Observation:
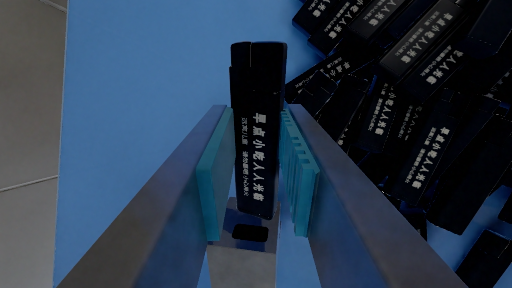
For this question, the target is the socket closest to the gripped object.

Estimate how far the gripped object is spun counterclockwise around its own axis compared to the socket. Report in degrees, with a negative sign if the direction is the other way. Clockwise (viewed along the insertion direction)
-13

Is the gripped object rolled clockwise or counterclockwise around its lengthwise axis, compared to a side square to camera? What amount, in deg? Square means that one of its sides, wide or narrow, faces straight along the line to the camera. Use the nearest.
clockwise, 22 deg

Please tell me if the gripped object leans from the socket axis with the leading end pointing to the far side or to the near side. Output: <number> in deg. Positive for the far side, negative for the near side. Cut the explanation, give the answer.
+6

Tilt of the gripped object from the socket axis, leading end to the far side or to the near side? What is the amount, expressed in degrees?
far side, 6 deg

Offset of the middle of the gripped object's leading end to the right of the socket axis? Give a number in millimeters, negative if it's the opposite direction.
+3.8

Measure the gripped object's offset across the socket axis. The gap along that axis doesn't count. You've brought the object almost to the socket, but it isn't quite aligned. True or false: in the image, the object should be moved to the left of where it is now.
True

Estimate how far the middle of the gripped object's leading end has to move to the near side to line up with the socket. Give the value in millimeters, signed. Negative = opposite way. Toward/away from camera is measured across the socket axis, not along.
-6.6

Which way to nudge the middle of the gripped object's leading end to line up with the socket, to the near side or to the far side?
far side

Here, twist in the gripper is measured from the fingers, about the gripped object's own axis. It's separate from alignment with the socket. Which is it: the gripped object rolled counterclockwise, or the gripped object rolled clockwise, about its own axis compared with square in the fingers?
clockwise

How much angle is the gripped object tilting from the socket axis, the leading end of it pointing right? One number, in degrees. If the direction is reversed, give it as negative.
-1

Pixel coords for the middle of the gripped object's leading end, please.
(256, 209)

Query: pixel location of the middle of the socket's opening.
(250, 232)

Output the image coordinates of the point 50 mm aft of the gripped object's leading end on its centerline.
(257, 118)

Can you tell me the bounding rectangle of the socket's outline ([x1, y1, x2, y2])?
[230, 223, 269, 242]

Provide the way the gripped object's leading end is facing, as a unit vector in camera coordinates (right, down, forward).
[0.00, 0.90, 0.44]

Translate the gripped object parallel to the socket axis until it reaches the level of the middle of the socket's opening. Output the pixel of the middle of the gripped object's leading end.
(257, 241)

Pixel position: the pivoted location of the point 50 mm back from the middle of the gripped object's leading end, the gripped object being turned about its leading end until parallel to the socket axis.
(255, 115)
